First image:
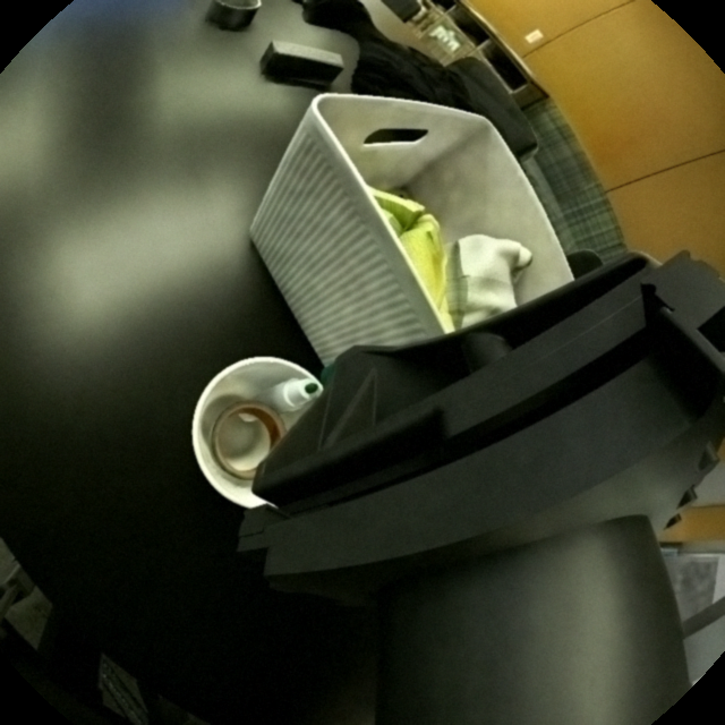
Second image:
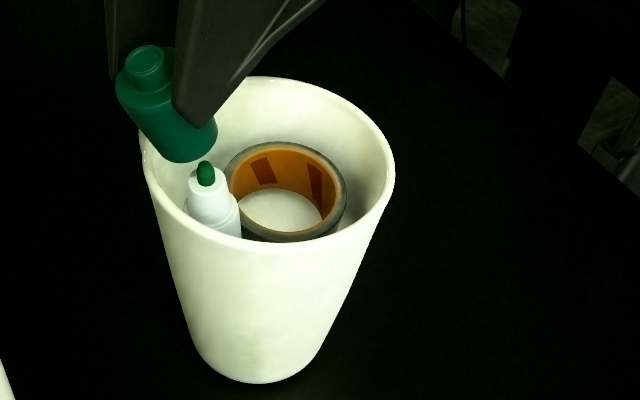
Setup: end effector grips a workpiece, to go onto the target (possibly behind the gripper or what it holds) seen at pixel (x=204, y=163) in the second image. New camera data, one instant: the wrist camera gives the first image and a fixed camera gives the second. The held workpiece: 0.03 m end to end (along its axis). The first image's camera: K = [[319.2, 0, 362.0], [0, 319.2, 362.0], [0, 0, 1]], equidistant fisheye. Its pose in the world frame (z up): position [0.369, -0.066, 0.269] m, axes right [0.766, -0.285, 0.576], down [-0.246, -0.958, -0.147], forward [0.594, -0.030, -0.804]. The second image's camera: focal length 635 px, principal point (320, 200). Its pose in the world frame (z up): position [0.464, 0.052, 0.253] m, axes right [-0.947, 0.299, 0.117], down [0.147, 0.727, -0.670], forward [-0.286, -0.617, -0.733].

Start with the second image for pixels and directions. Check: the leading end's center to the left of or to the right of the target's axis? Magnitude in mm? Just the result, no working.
4.3 mm left

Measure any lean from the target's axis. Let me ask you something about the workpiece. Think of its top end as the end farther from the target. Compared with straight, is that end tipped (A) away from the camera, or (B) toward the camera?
B

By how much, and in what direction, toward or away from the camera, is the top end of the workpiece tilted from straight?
11° toward the camera

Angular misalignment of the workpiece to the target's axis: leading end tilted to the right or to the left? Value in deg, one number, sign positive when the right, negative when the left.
17

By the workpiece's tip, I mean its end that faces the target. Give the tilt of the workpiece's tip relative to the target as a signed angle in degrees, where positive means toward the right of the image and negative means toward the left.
+17°
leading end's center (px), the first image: (333, 382)
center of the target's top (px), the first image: (315, 386)
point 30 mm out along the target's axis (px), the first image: (347, 381)
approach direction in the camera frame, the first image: [-0.58, 0.15, 0.80]
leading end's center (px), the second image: (187, 137)
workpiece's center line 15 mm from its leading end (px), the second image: (167, 102)
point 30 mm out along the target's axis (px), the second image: (202, 77)
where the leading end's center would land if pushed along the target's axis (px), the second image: (189, 165)
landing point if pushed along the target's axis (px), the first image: (322, 384)
